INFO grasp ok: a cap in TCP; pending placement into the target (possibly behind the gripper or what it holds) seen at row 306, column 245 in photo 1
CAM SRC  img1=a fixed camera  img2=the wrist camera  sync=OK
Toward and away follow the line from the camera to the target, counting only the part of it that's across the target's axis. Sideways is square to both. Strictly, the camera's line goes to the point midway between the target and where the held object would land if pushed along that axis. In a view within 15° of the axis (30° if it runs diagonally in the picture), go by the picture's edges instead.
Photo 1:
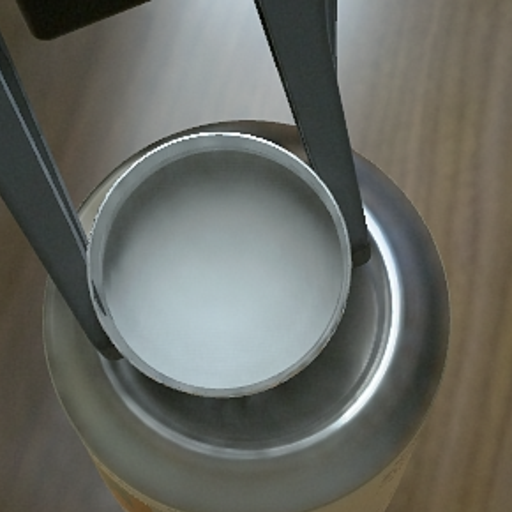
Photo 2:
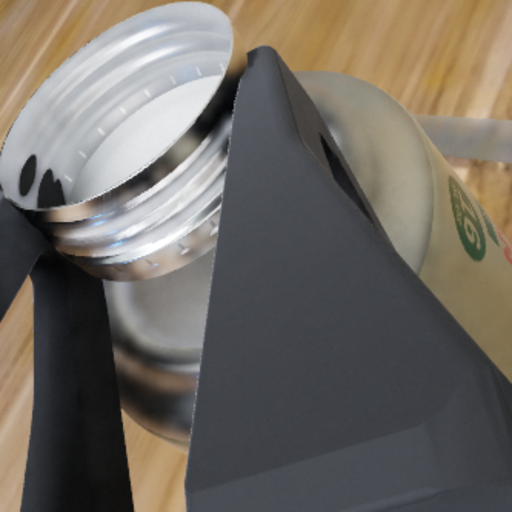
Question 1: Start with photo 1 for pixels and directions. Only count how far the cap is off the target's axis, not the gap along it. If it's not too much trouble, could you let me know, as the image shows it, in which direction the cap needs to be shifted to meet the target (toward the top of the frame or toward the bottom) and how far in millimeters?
Toward the bottom of the frame, 2.6 mm

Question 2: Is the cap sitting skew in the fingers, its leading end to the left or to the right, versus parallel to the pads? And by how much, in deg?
0°

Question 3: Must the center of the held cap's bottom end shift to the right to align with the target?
Yes

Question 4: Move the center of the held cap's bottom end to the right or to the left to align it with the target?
Right

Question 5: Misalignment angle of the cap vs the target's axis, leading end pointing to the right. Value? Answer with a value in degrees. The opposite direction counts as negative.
1

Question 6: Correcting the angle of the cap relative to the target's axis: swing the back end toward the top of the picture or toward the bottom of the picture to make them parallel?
Up

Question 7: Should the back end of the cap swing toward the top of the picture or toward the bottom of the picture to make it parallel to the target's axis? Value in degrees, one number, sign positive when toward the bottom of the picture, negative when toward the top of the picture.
-8
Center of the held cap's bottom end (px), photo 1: (224, 271)
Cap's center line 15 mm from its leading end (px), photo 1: (219, 264)
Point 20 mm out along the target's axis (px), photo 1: (243, 279)
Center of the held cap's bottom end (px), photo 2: (176, 177)
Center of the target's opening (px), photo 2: (216, 210)
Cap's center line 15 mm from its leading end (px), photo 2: (118, 107)
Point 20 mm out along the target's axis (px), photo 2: (138, 141)
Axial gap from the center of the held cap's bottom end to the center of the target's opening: 13.6 mm
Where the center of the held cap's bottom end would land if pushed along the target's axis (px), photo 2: (228, 223)
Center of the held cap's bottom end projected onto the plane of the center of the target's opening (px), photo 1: (225, 290)

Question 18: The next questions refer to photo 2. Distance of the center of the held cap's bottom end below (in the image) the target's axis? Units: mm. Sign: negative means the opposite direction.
0.2
